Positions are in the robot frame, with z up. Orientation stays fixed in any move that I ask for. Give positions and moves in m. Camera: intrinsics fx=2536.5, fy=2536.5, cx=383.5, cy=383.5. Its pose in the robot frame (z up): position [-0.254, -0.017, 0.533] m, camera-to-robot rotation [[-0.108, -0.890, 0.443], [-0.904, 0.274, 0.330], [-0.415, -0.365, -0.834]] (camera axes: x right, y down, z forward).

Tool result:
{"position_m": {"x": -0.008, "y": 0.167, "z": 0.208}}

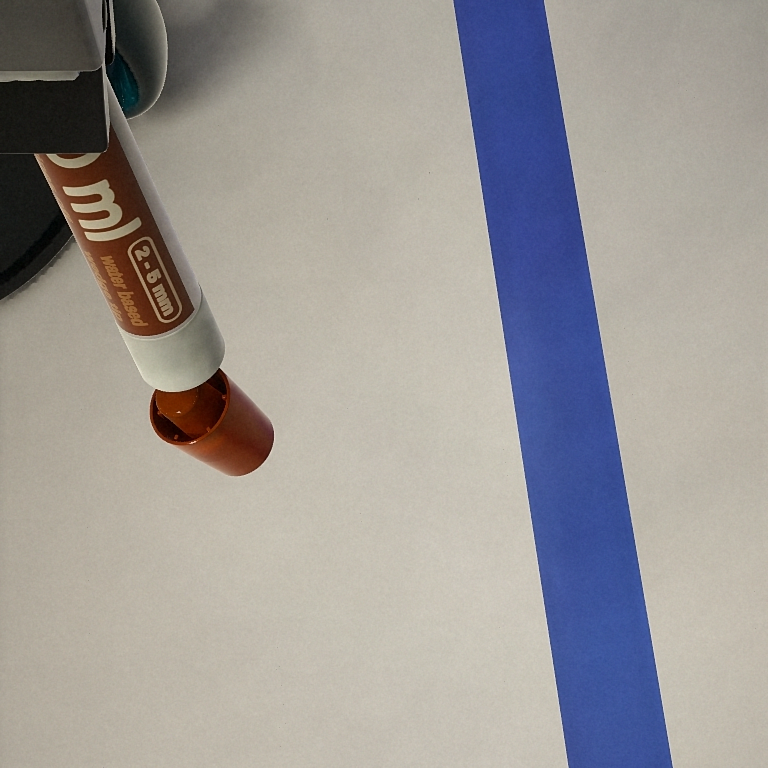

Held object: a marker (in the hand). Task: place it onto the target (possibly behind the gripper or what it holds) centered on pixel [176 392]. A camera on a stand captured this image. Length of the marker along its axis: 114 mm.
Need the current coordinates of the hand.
{"x": -0.008, "y": 0.167, "z": 0.208}
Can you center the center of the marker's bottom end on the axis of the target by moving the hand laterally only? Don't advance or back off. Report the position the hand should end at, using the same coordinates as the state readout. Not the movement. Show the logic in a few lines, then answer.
Now at {"x": -0.008, "y": 0.167, "z": 0.208}
Move by {"x": -0.005, "y": 0.004, "z": 0.000}
x: -0.008 - 0.005 = -0.013
y: 0.167 + 0.004 = 0.171
z: 0.208 + 0.000 = 0.208
So: {"x": -0.013, "y": 0.171, "z": 0.208}
